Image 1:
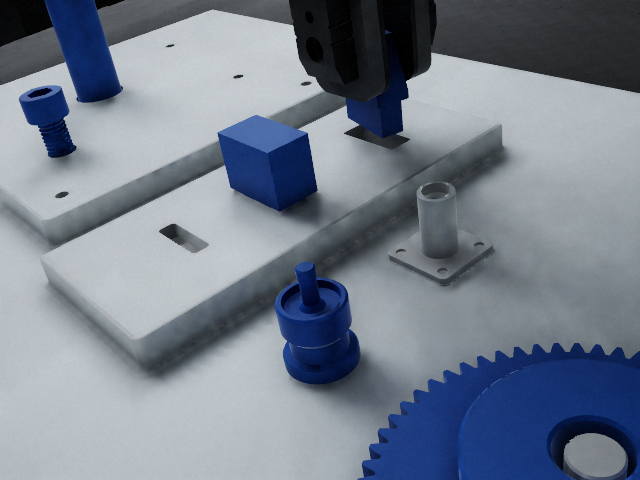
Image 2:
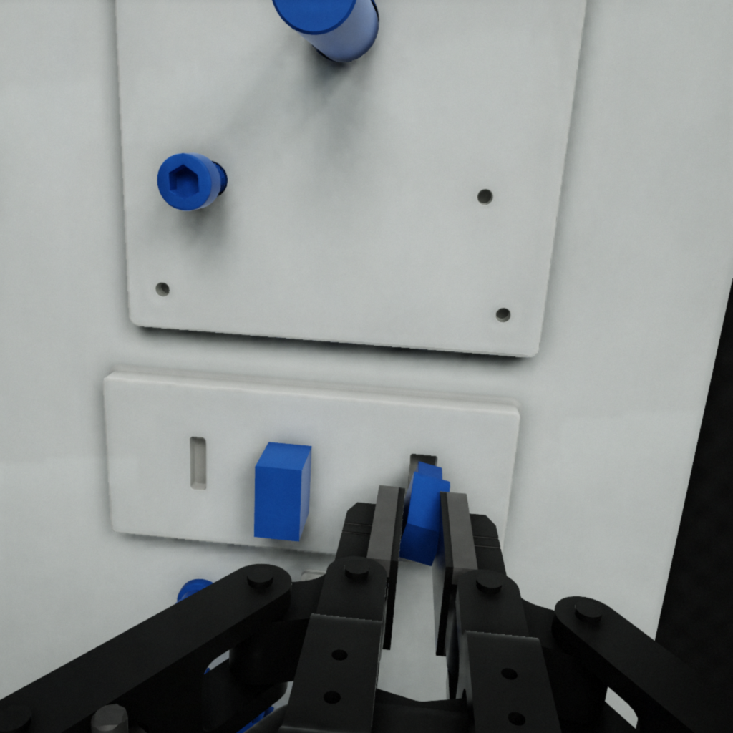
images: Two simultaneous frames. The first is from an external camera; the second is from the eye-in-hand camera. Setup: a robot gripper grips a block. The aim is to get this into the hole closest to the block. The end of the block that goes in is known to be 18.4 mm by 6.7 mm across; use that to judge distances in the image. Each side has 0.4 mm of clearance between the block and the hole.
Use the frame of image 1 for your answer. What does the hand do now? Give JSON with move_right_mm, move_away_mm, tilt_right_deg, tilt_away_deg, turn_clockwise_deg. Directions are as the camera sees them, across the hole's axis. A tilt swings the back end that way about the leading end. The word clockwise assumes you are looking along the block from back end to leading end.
{"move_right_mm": 0.1, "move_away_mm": 0.2, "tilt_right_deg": -1, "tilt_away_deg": 1, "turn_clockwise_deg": -14}

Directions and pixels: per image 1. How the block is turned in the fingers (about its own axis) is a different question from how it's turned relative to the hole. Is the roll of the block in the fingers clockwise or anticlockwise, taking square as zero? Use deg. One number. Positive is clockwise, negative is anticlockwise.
12.1

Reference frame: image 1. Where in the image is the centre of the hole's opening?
(376, 135)

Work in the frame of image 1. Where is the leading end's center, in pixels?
(374, 124)

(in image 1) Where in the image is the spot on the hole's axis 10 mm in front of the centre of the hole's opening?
(372, 102)

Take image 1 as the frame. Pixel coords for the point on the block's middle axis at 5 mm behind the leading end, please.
(373, 107)

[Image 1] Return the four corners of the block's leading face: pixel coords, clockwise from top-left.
(347, 117), (367, 110), (403, 131), (382, 138)

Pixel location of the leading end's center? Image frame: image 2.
(420, 493)

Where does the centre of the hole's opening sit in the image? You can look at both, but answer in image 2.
(421, 486)

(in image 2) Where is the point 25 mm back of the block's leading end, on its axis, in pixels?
(419, 543)

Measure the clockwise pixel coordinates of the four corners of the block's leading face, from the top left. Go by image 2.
(418, 461), (442, 467), (422, 524), (399, 517)

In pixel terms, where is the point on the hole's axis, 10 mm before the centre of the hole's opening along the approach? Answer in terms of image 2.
(420, 503)

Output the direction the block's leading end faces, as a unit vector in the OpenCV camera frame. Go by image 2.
[0.08, -0.32, 0.94]

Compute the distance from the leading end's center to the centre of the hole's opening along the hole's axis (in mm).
3.7 mm

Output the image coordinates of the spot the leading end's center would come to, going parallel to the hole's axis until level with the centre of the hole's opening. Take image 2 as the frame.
(420, 487)

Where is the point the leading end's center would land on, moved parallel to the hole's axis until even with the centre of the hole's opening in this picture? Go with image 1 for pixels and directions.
(376, 136)

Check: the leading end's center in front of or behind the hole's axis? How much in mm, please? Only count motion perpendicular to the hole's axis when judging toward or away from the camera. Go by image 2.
behind, 0.1 mm
